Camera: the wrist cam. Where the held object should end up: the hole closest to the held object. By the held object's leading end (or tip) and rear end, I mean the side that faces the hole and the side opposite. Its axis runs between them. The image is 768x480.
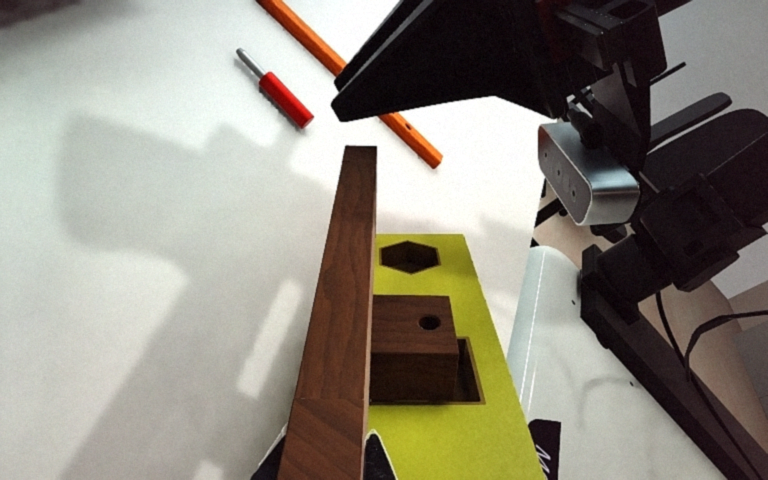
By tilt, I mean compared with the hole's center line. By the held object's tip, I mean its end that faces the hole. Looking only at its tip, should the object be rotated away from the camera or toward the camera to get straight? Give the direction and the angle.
Toward the camera, 3.3°
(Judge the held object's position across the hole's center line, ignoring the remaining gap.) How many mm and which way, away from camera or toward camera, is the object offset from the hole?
3.7 mm toward the camera.
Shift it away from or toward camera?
Away
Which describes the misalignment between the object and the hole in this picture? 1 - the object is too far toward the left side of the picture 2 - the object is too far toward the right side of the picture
1
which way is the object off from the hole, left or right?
left
